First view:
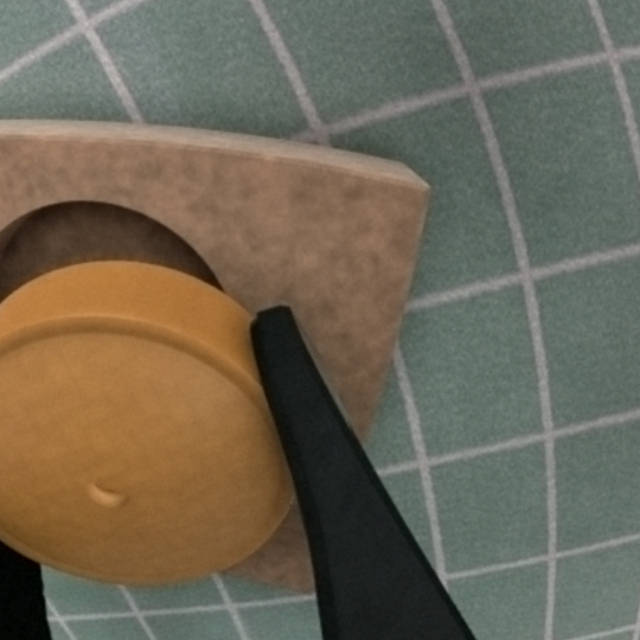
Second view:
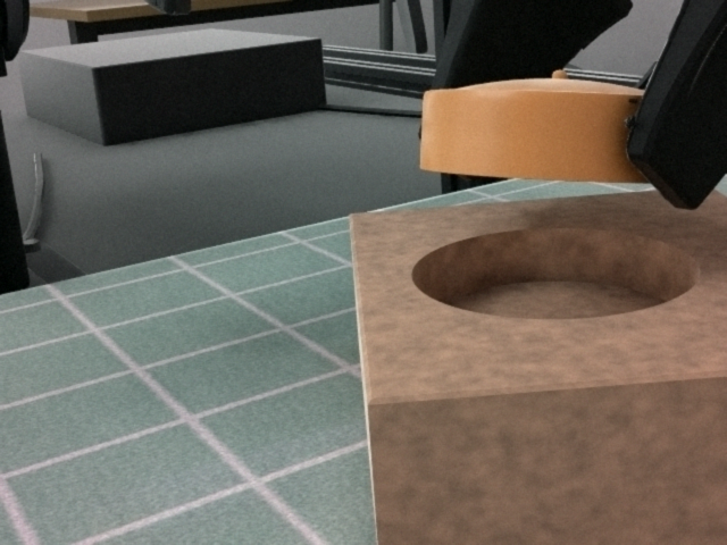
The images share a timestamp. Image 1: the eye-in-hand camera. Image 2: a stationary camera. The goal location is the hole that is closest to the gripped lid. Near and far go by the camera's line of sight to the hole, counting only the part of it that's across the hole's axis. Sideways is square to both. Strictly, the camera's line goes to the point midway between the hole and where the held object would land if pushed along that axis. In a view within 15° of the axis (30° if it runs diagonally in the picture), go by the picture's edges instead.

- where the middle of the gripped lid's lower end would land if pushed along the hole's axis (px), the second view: x=554, y=249
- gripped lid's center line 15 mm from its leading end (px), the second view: x=557, y=108
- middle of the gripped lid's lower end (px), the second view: x=553, y=174
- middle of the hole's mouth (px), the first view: x=92, y=344
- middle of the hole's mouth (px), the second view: x=552, y=267
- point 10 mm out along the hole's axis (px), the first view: x=75, y=364
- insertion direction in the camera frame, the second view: [0.07, 0.95, 0.32]
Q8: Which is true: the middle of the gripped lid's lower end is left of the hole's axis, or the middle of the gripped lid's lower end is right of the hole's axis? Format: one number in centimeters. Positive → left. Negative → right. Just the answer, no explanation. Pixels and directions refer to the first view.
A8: -1.33
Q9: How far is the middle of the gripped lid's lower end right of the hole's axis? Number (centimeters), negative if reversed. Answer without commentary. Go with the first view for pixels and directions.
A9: 1.33
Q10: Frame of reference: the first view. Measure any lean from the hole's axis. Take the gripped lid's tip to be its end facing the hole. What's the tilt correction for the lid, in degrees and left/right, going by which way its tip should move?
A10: 12° right
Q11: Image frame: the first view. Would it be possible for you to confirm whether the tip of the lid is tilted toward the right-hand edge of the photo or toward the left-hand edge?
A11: It is tilted toward the left-hand edge.
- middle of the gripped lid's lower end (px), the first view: x=125, y=412
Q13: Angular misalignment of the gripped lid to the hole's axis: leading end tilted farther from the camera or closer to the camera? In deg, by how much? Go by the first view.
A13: 1° closer
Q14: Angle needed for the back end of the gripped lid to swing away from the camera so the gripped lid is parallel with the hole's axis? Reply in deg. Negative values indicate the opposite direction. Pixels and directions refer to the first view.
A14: -1
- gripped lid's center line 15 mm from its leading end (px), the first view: x=113, y=467
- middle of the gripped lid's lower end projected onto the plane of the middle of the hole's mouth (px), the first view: x=151, y=369
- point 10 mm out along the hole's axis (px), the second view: x=551, y=225
